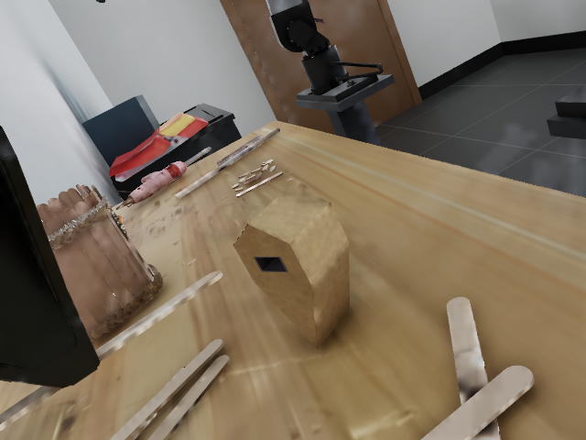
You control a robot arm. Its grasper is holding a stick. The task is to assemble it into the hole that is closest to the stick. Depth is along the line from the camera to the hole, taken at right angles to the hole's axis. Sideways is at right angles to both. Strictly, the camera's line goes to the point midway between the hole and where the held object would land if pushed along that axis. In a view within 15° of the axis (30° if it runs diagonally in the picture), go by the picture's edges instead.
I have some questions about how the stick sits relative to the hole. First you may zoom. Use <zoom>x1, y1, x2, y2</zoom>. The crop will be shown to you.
<zoom>160, 180, 350, 370</zoom>
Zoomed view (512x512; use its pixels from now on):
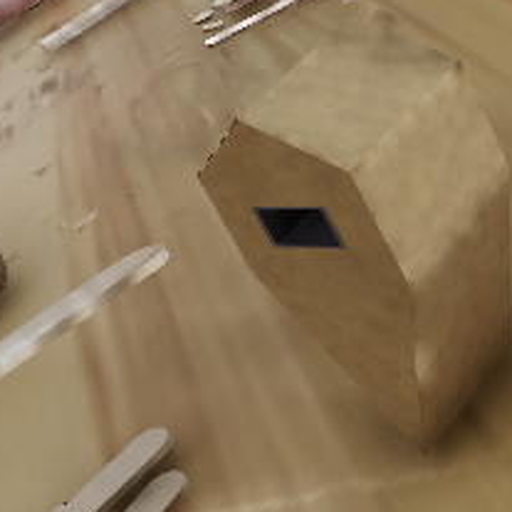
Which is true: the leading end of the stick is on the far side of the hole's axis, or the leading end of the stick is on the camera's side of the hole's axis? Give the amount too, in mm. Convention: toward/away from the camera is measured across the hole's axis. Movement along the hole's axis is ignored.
Far side, 3.9 mm
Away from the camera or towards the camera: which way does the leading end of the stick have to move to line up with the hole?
Towards
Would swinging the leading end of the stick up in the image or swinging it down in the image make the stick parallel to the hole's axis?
Up
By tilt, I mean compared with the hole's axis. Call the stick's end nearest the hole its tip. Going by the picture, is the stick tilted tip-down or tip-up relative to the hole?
tip-down
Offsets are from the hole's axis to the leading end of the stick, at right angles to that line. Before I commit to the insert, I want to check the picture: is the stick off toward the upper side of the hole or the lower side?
It's off toward the upper side in the picture.
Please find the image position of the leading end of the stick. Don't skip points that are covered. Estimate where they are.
(161, 248)
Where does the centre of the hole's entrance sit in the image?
(297, 227)
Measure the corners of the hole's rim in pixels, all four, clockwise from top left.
(256, 209), (320, 209), (340, 246), (276, 244)
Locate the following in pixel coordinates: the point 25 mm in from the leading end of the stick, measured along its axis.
(25, 341)
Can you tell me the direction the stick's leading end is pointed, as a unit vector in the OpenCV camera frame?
[0.66, -0.45, 0.60]
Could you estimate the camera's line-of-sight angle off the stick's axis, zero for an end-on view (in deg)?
64.4 degrees
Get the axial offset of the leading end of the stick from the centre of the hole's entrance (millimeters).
17.5 mm
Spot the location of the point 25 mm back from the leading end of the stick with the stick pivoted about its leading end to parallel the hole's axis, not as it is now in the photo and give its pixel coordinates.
(42, 360)
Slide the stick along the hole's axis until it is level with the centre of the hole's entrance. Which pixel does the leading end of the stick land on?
(233, 181)
